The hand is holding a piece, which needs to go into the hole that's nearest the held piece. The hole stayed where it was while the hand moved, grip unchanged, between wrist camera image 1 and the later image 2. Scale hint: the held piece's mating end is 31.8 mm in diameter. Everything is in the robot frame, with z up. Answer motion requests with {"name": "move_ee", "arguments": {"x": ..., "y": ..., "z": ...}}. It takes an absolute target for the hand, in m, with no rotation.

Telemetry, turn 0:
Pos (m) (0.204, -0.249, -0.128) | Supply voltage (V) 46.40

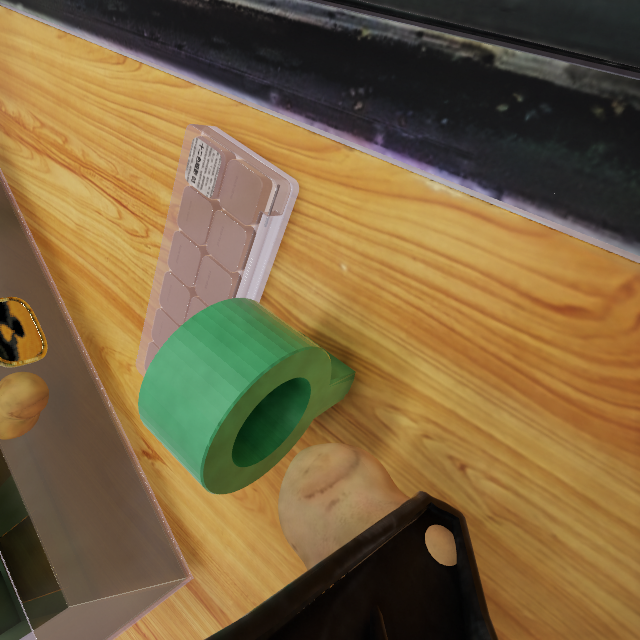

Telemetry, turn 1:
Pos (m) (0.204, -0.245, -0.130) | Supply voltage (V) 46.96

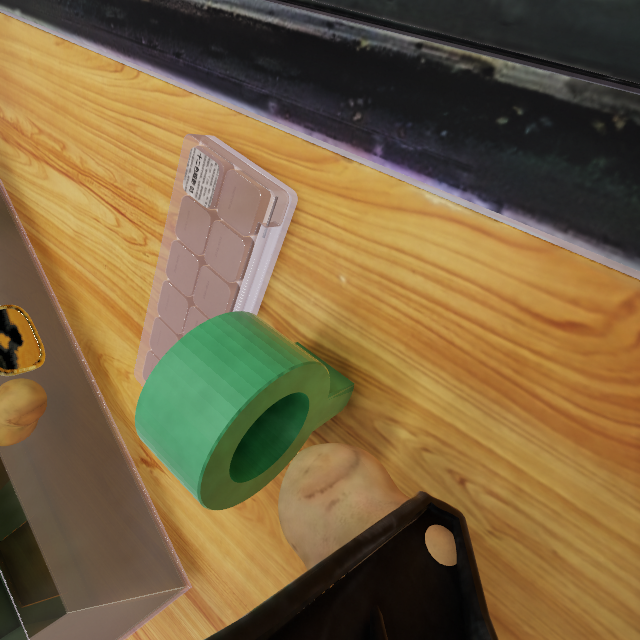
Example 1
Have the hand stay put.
{"name": "move_ee", "arguments": {"x": 0.204, "y": -0.245, "z": -0.130}}
